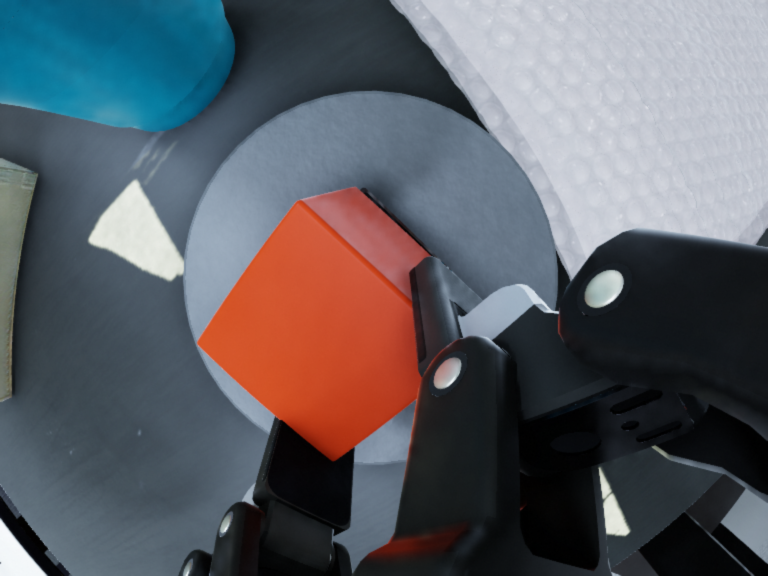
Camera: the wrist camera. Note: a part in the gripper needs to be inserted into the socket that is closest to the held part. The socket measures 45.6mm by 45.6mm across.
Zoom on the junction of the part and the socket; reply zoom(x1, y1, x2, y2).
zoom(230, 120, 560, 450)
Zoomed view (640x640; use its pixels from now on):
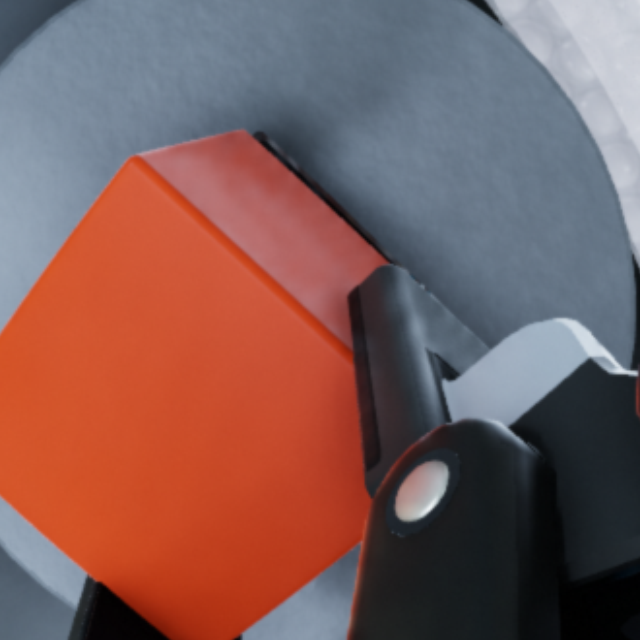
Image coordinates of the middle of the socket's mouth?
[263, 322]
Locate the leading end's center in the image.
[256, 324]
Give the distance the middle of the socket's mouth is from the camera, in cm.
12.4 cm
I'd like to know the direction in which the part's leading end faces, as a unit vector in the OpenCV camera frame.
[0.17, -0.31, 0.94]
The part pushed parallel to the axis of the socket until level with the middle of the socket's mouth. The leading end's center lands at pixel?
[258, 320]
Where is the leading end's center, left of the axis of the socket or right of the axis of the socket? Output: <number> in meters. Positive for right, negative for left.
-0.001
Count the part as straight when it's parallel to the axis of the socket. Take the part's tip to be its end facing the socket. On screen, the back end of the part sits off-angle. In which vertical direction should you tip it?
Up
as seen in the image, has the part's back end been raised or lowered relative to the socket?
it's been lowered.
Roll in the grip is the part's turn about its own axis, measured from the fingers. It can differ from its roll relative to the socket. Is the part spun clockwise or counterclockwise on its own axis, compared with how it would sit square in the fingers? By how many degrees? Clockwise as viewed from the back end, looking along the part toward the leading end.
Counterclockwise, 1°
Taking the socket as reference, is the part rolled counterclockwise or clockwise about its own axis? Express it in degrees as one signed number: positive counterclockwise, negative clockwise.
1
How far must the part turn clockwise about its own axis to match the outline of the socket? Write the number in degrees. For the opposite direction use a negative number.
1
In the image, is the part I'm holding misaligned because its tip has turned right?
Yes
